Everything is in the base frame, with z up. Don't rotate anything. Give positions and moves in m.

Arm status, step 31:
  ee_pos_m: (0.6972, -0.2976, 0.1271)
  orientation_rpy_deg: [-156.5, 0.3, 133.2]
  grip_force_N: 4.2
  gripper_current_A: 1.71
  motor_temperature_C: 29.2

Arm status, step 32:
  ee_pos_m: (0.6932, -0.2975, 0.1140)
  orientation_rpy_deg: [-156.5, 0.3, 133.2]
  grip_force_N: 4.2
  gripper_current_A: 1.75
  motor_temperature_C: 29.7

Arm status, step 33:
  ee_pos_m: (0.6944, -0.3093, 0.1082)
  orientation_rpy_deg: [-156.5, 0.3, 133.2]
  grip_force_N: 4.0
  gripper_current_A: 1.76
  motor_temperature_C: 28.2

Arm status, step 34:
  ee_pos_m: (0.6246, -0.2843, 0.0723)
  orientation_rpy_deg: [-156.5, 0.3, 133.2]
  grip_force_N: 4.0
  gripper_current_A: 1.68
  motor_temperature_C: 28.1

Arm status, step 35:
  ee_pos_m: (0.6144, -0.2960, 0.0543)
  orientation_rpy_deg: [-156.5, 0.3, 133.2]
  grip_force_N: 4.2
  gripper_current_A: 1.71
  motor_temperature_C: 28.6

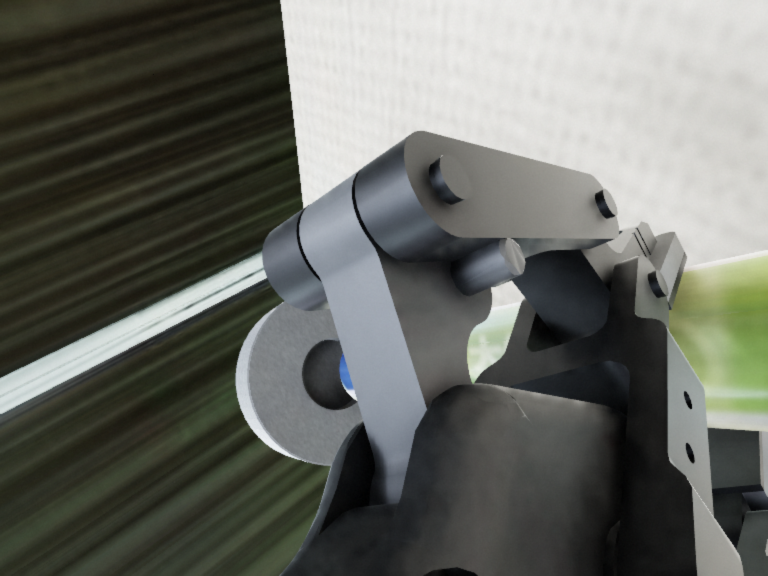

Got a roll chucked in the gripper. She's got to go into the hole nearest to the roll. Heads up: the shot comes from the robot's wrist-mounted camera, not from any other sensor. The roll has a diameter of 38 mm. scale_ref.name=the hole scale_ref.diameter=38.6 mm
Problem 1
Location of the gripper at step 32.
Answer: (0.6932, -0.2975, 0.1140)
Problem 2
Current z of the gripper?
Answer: 0.0543 m
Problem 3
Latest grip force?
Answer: 4.2 N
